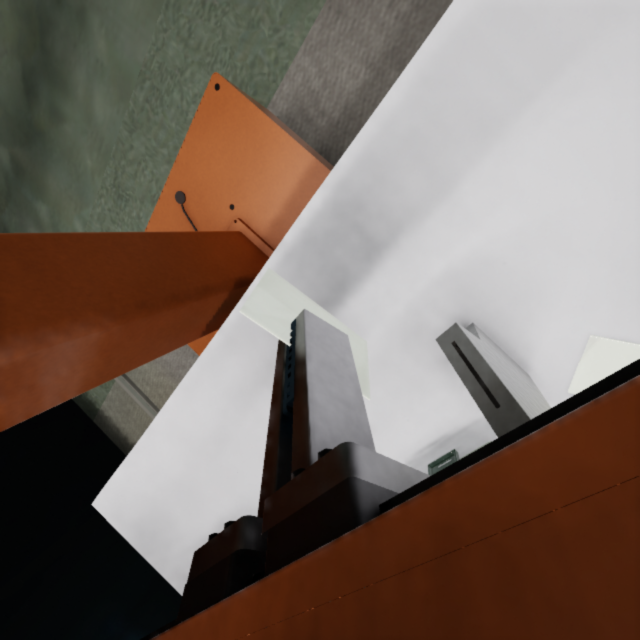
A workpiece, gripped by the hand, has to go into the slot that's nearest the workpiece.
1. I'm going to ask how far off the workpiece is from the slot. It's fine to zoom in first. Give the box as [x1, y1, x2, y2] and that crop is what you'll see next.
[180, 150, 560, 530]
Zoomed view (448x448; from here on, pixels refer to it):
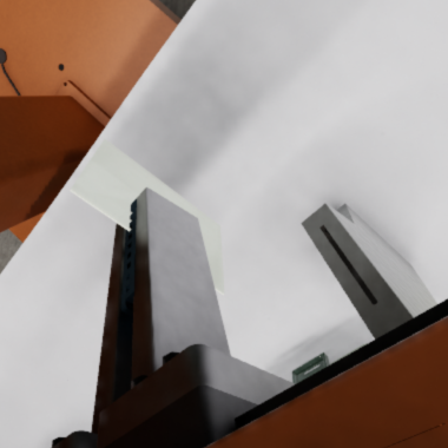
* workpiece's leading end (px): [222, 257]
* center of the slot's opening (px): [345, 260]
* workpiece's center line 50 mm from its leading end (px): [118, 181]
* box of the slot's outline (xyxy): [319, 224, 378, 305]
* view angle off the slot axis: 35°
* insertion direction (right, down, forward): [0.78, 0.42, 0.46]
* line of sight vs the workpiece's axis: 64°
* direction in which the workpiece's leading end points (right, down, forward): [0.78, 0.58, 0.24]
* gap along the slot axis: 40.2 mm
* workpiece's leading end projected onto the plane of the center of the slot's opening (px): [286, 289]
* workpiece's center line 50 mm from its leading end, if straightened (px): [114, 203]
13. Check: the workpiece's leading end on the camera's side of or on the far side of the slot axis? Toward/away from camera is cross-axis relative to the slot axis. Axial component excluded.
far side
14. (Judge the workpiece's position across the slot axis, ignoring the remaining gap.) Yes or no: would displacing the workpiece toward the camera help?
Yes
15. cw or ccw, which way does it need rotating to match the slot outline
ccw
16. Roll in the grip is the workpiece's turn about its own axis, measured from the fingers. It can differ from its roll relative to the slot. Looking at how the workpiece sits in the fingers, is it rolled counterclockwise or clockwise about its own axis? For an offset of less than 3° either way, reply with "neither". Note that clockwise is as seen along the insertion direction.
neither
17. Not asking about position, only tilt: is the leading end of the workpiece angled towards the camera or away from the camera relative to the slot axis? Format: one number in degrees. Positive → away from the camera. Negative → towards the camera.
-14
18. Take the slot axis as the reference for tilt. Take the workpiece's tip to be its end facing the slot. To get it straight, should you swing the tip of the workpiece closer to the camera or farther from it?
farther
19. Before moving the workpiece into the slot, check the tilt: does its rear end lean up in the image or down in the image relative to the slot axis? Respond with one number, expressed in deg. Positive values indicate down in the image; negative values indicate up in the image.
-7
